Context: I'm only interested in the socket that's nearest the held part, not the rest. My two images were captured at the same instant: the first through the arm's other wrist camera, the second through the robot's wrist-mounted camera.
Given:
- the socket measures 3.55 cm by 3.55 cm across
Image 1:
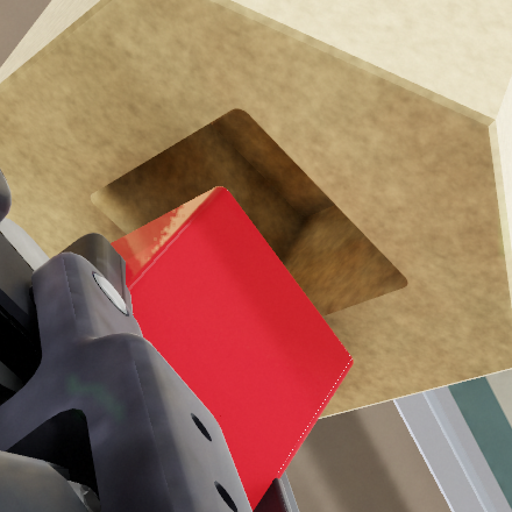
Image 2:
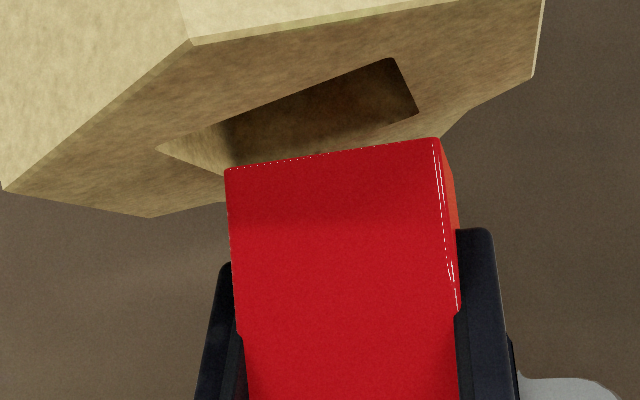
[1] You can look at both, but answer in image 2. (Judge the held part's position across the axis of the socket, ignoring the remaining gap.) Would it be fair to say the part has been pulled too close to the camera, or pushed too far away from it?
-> pushed

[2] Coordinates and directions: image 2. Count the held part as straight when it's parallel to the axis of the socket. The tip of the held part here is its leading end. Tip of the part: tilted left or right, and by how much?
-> Right by 12°

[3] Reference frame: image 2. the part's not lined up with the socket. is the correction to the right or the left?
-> to the left

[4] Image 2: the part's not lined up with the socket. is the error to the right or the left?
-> to the right
